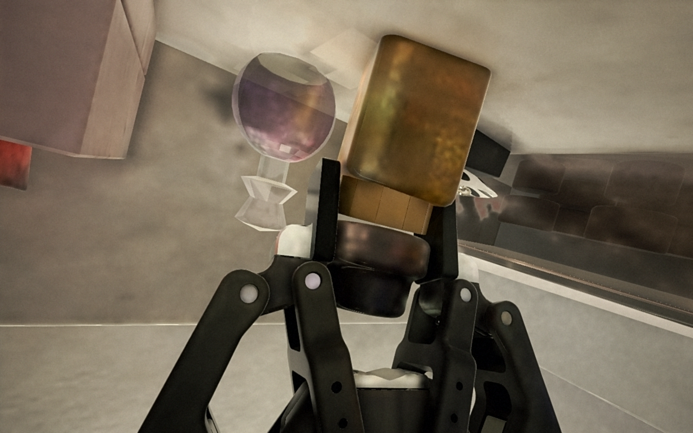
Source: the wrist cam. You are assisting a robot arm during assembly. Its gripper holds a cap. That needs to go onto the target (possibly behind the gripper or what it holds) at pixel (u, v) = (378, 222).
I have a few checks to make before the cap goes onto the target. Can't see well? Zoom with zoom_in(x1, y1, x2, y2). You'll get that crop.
zoom_in(270, 170, 450, 350)
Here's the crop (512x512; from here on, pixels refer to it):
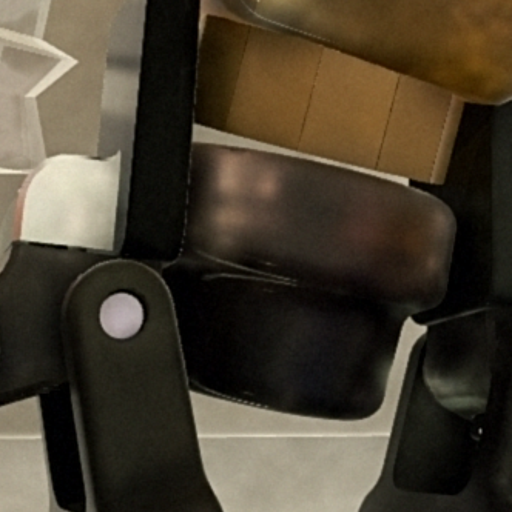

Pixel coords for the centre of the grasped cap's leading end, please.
[296, 174]

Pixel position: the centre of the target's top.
[307, 149]

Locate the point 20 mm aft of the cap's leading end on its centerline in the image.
[269, 313]

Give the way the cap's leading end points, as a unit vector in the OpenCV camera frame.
[0.20, -0.97, 0.15]

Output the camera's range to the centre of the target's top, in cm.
13.2 cm

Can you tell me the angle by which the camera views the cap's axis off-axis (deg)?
83 deg

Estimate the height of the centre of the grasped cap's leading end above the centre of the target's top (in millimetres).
3.9 mm

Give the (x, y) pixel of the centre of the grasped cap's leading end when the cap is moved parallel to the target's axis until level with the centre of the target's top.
[302, 148]

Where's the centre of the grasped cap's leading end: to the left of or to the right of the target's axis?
Left

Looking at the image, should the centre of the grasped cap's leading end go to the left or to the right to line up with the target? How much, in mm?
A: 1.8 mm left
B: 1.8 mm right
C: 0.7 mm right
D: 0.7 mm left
C

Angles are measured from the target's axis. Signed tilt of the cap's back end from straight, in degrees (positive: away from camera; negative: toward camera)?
-10°

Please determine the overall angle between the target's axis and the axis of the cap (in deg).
11 deg
